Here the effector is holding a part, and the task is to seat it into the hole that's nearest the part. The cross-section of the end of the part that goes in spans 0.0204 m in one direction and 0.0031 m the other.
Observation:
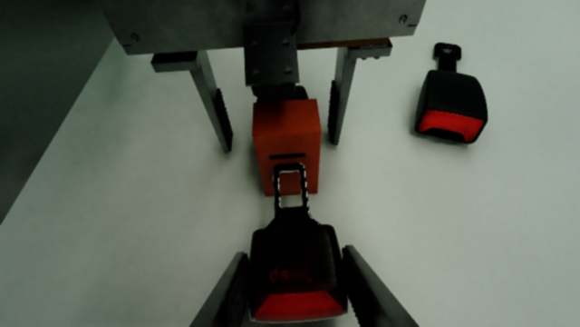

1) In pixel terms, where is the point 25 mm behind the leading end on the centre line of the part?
(291, 202)
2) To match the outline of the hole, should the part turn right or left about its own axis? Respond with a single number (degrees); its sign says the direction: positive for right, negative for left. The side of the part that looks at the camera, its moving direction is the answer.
-1
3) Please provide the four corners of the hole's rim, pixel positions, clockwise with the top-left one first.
(270, 155), (303, 153), (303, 157), (271, 159)
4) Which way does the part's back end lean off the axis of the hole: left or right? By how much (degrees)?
1° right
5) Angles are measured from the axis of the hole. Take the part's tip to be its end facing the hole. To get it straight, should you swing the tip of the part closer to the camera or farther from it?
farther
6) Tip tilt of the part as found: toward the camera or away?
As found, the tip is tilted 13° toward the camera.
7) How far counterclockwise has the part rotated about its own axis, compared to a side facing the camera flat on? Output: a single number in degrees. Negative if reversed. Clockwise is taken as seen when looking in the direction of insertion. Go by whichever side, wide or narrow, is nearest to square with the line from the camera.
0
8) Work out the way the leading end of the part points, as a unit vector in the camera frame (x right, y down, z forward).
[-0.06, -0.91, 0.41]
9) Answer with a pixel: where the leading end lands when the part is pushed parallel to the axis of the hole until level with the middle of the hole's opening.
(288, 154)
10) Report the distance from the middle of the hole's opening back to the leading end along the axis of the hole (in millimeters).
7.5
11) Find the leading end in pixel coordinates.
(288, 163)
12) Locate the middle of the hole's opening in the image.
(287, 156)
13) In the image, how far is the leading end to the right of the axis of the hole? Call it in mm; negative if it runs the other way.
0.6
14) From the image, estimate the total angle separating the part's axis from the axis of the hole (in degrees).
13
